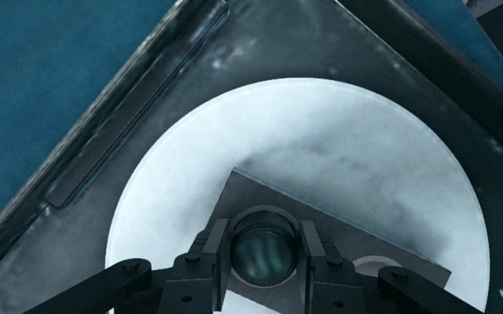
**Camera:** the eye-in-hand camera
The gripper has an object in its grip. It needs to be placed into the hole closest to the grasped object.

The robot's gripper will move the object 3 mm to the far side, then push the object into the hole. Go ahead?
Not yet. Tilt the object's back end 6° right and 7° to the near side, pivoting on its leading end. Then make that move, and push it straight in.
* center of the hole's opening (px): (264, 246)
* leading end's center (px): (264, 241)
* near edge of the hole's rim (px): (256, 211)
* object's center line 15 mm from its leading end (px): (263, 256)
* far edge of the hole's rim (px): (272, 281)
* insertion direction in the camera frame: [-0.02, -0.03, 1.00]
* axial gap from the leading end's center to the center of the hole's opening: 3 mm
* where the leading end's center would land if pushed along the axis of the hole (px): (263, 239)
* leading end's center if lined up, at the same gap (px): (264, 248)
